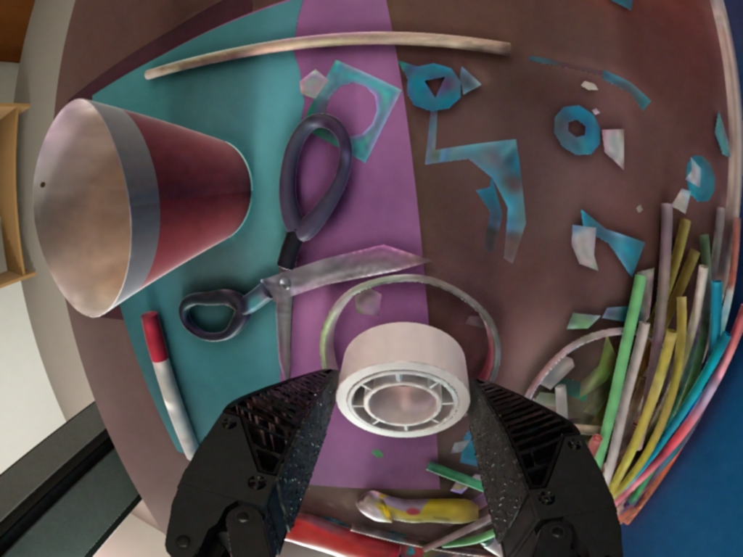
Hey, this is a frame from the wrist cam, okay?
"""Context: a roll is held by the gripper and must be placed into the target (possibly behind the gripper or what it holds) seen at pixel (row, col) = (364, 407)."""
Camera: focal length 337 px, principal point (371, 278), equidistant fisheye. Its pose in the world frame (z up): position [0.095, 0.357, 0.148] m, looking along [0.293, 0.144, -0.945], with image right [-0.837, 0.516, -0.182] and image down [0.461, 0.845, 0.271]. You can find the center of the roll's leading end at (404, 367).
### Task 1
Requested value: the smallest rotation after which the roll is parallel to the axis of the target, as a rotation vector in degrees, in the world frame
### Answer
[18, -6, 0]
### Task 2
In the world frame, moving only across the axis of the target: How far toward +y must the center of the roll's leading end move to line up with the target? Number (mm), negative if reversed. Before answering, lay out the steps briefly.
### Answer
Move to the right ≈ 1.4 mm, along [-0.79, 0.61, 0.00]
Move away from the viewer ≈ 5.6 mm, along [0.61, 0.79, 0.00]
y: 1.4 × 0.61 + 5.6 × 0.79 = 5.3 mm
Final answer: +5.3
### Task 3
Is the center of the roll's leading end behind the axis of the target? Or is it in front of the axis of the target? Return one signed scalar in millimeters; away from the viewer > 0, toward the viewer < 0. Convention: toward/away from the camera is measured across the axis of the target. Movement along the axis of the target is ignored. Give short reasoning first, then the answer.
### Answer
Leading end at (404, 367), target at (407, 364)
Gap along the axis ≈ 12.3 mm
Pushed straight in, it lands at (406, 353)
Its miss has a component of 10.5 px toward the viewer
Scale that way ≈ 1.87 px/mm
Offset = 10.5 / 1.87 = 5.6 mm
Final answer: -5.6
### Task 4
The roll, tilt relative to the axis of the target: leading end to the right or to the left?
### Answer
Left
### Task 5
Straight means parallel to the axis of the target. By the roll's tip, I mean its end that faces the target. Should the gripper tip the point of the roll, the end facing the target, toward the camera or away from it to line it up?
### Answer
Away from it
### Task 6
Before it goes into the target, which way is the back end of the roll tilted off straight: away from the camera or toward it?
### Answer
The back end is tilted 17° away from the camera.
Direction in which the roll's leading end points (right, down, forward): [0.10, -0.56, 0.82]
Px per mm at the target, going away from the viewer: 1.8
